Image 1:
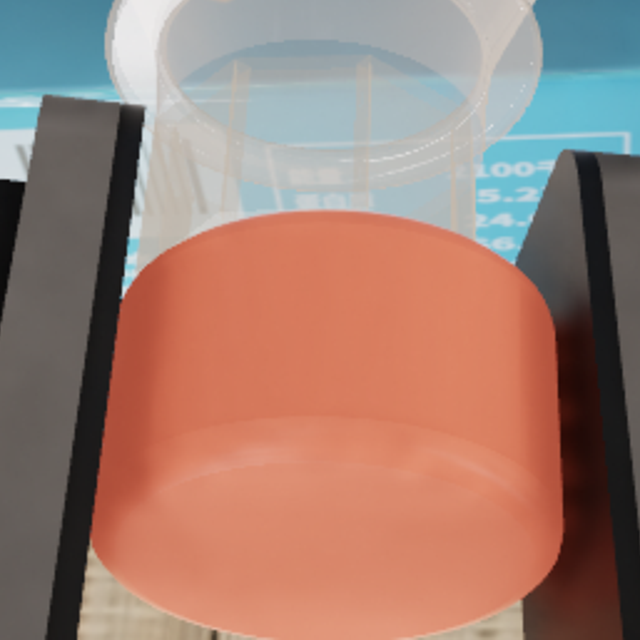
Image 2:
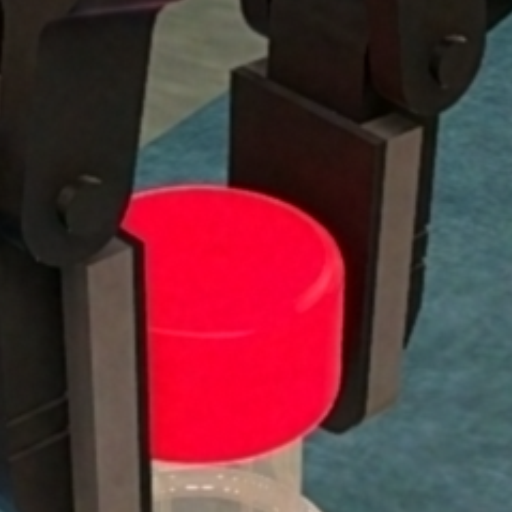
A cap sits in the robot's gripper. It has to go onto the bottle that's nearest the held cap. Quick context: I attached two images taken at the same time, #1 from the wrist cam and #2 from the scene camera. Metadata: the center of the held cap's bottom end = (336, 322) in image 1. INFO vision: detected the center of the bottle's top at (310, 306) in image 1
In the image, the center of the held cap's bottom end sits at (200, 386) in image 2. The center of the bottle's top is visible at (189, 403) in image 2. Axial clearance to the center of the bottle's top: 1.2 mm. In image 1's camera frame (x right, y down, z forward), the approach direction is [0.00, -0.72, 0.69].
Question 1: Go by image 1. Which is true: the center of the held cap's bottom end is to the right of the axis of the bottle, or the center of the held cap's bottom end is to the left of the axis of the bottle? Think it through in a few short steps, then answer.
Leading end at (336, 322), bottle at (310, 306)
Gap along the axis ≈ 1.2 mm
Pushed straight on, it lands at (337, 307)
Its miss has a component of 27.5 px to the right
Scale that way ≈ 14.77 px/mm
Offset = 27.5 / 14.77 = 1.9 mm
Answer: Right
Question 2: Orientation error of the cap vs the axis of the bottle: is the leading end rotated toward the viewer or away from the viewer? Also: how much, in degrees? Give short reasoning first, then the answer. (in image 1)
If it were straight, the cap would be seen about 58° from end-on
It's seen about 59° from end-on
Its tail end leans 59 - 58 = 1° away from the viewer, so its leading end points toward the viewer
Answer: 1 degree toward
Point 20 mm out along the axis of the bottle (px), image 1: (293, 592)
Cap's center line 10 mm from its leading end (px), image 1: (330, 459)
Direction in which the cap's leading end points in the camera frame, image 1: [0.00, -0.73, 0.68]
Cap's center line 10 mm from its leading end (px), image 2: (199, 307)
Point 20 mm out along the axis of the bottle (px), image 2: (184, 240)
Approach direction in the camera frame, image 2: [-0.01, 0.82, 0.57]
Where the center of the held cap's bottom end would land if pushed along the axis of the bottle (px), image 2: (200, 395)
